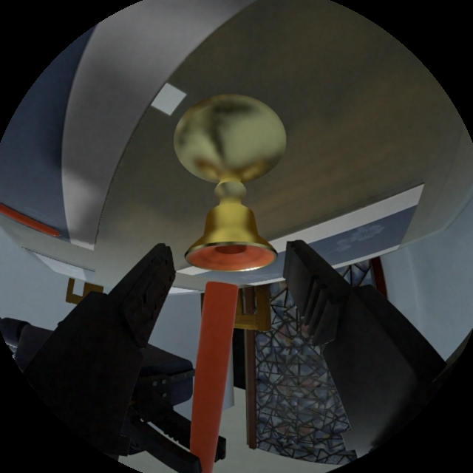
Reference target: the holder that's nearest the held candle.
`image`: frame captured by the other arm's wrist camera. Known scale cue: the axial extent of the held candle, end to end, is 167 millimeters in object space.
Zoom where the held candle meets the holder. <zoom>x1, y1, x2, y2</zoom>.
<zoom>140, 180, 320, 360</zoom>
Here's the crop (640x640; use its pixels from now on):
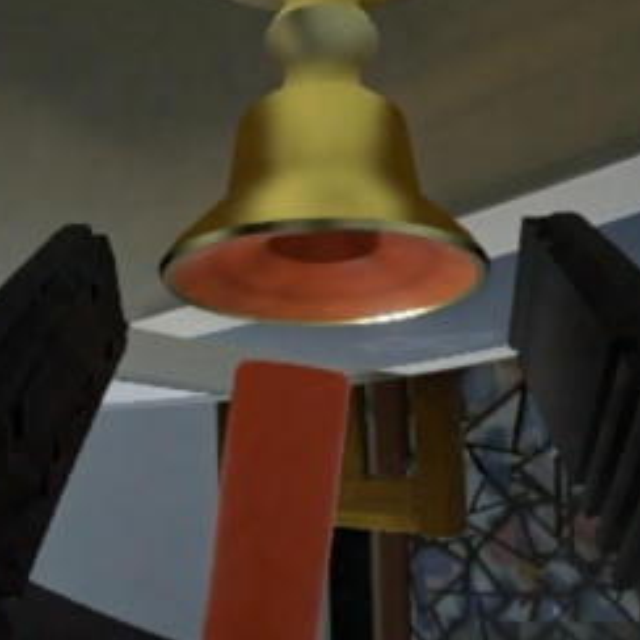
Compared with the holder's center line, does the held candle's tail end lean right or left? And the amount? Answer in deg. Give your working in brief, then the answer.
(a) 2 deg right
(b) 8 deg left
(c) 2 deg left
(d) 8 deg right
Leading end at [294, 368]
20 mm back along its center line: [268, 563]
If it were straight, that would be at [297, 568]
The difference has a component of 29.1 px left
At about 10.35 px/mm, that's 29.1 / 10.35 = 2.8 mm
Its tail end leans asin(2.8 / 20) = 8° that way, so its leading end points right
=> b
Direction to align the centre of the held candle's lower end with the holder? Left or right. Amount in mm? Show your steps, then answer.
Leading end at [294, 368], holder at [325, 289]
Gap along the axis ≈ 8.7 mm
Pushed straight in, it lands at [293, 285]
Its miss has a component of 31.4 px left
Scale that way ≈ 9.53 px/mm
Offset = 31.4 / 9.53 = 3.3 mm
=> right, 3.3 mm
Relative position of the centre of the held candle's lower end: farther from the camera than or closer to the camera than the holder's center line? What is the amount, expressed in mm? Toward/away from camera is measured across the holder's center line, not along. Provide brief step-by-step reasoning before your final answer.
Leading end at [294, 368], holder at [325, 289]
Gap along the axis ≈ 8.7 mm
Pushed straight in, it lands at [293, 285]
Its miss has a component of 4.3 px closer to the camera
Scale that way ≈ 2.72 px/mm
Offset = 4.3 / 2.72 = 1.6 mm
=> closer, 1.6 mm
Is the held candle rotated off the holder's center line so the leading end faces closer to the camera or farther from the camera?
closer
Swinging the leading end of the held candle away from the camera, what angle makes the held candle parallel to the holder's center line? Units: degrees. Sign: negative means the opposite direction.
4
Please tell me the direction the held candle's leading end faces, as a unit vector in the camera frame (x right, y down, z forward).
[0.12, -0.93, 0.35]
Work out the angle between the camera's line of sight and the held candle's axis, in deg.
86 deg
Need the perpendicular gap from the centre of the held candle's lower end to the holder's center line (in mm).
3.6 mm
